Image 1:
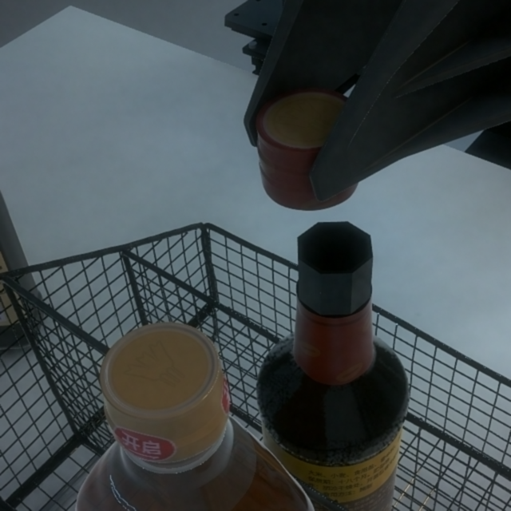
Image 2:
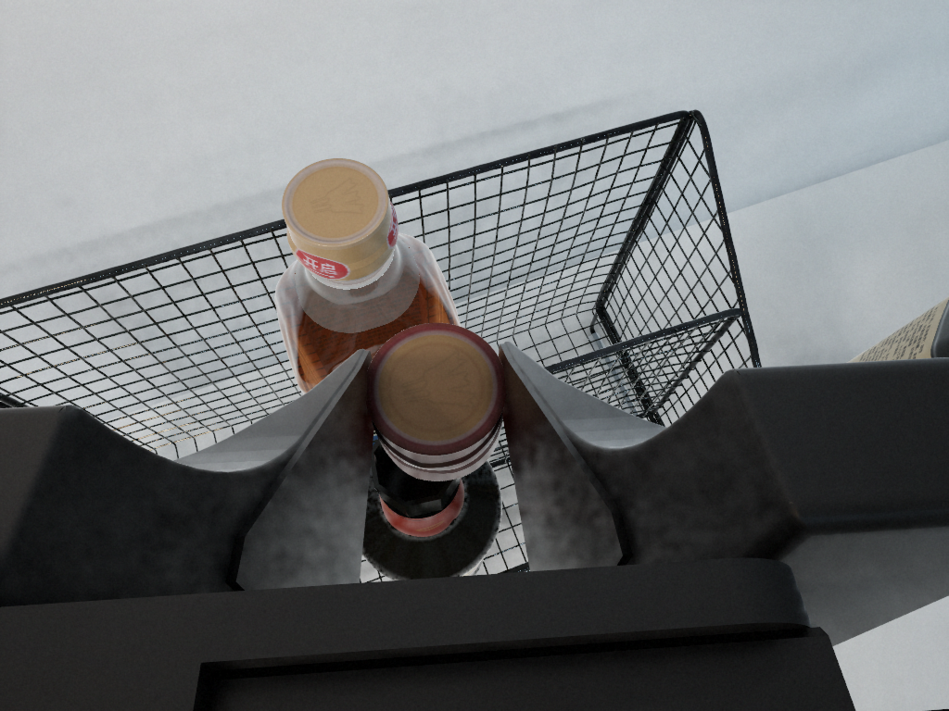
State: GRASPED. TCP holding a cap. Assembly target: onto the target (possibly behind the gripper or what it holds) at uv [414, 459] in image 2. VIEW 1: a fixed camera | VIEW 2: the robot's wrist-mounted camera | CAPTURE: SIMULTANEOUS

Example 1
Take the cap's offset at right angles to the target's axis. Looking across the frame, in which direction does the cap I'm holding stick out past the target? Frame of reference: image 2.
To the right.

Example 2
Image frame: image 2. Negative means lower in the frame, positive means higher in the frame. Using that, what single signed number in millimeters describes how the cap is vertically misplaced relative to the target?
+4.0 mm

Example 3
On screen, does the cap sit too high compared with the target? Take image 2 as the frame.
Yes

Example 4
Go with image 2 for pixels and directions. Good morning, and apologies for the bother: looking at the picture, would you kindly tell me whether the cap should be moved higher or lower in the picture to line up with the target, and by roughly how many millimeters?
Lower, by 4.0 mm

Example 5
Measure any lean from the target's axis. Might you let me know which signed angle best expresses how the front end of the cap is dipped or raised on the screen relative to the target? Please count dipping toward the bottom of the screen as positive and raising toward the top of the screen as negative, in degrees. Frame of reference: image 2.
+2°

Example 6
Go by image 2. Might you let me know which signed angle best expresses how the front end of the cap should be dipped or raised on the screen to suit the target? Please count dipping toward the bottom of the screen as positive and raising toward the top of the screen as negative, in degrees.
-2°

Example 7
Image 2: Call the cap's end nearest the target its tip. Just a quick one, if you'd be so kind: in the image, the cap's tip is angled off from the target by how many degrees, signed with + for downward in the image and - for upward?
+2°
